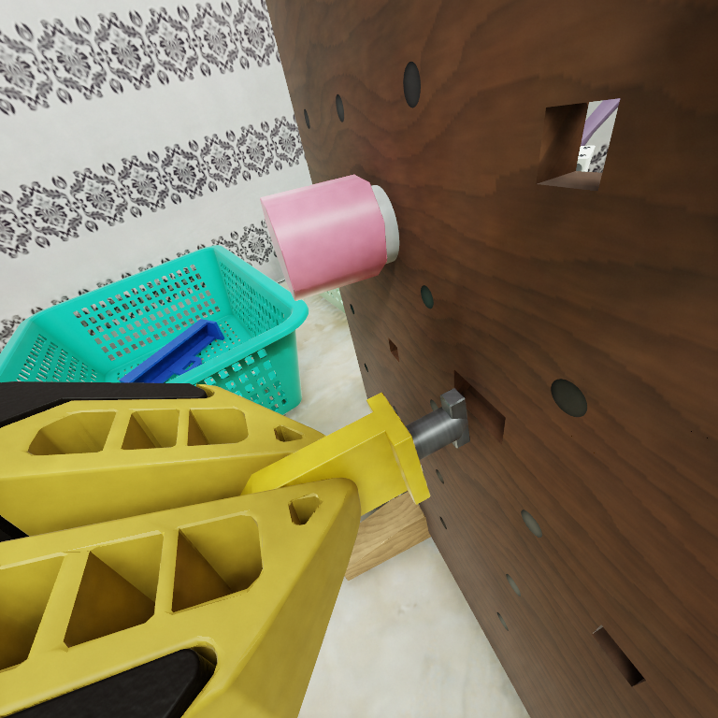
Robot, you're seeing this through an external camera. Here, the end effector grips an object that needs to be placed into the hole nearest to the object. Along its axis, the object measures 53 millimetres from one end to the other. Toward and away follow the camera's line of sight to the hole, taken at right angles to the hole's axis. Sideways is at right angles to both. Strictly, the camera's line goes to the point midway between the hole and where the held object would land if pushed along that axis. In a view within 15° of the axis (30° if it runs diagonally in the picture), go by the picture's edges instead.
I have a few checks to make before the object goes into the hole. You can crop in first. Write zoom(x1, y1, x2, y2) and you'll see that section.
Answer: zoom(280, 240, 540, 500)
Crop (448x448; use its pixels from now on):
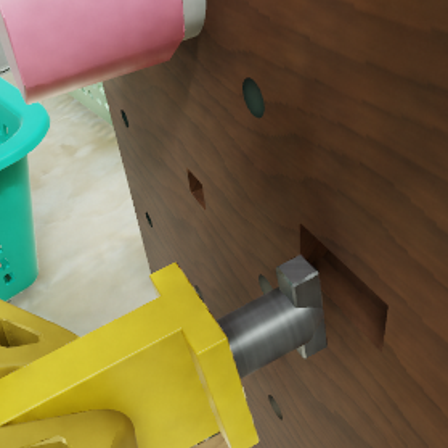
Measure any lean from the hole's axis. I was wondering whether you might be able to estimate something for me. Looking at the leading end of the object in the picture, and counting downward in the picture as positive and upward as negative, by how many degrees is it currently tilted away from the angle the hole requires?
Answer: -3°
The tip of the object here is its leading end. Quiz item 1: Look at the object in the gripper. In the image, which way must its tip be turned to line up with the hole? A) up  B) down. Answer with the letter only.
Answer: B
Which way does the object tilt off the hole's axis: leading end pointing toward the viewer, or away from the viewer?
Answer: toward
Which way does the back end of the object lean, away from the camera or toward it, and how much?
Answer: Away from the camera, 4 degrees.
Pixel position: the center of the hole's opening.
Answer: (339, 283)
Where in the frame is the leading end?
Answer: (315, 301)
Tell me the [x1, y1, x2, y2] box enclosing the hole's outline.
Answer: [299, 222, 389, 352]
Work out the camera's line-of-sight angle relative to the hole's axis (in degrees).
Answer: 65°
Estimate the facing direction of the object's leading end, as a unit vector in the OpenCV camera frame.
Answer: [0.89, -0.44, 0.11]
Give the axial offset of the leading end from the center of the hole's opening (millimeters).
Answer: 4.3 mm
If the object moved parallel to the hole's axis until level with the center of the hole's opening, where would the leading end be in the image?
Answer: (342, 289)
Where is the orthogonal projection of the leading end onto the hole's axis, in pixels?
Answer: (312, 295)
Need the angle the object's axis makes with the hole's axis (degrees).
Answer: 5°
